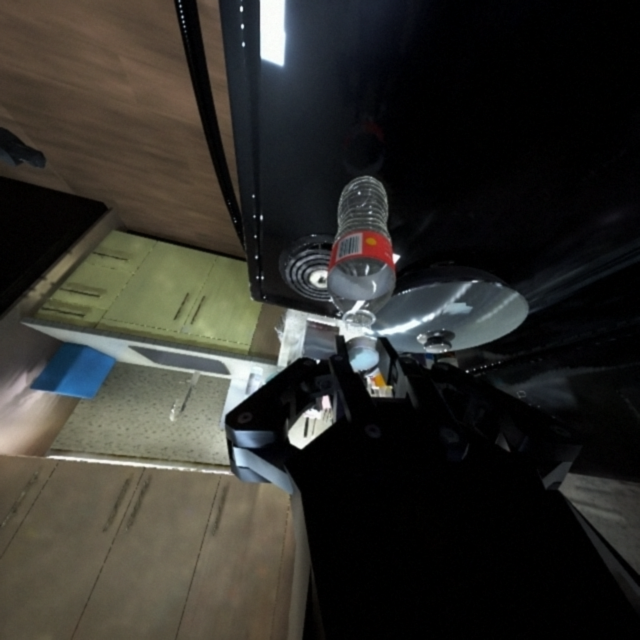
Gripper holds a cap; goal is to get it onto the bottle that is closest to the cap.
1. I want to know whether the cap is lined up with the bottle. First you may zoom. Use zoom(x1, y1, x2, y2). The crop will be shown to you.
zoom(310, 280, 410, 380)
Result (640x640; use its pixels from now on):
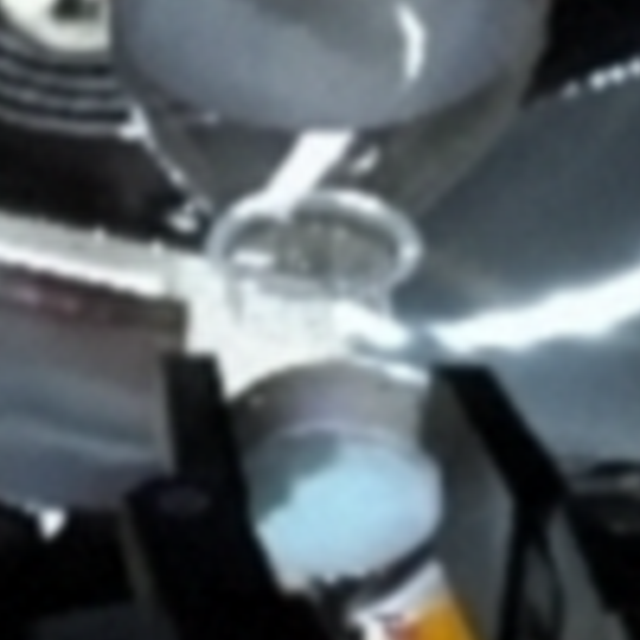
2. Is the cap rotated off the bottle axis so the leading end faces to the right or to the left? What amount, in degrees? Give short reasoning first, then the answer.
Leading end at (319,440)
10 mm back along its center line: (330,501)
If it were straight, that would be at (318,516)
The difference has a component of 11.6 px to the right
At about 8.47 px/mm, that's 11.6 / 8.47 = 1.4 mm
Its back end leans asin(1.4 / 10) = 8° that way, so its leading end points to the left
=> 8° left
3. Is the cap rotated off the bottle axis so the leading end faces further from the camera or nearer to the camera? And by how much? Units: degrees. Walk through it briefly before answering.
If it were straight, the cap would be seen about 68° from end-on
It's seen about 47° from end-on
Its back end leans 68 - 47 = 21° nearer to the camera, so its leading end points further from the camera
=> 21° further
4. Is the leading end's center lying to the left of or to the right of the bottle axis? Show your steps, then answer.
Leading end at (319,440), bottle at (308,316)
Gap along the axis ≈ 18.7 mm
Pushed straight on, it lands at (321,307)
Its miss has a component of 12.9 px to the right
Scale that way ≈ 7.65 px/mm
Offset = 12.9 / 7.65 = 1.7 mm
=> Right
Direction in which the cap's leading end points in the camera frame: [0.02, -0.63, 0.78]
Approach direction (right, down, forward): [0.11, -0.87, 0.49]
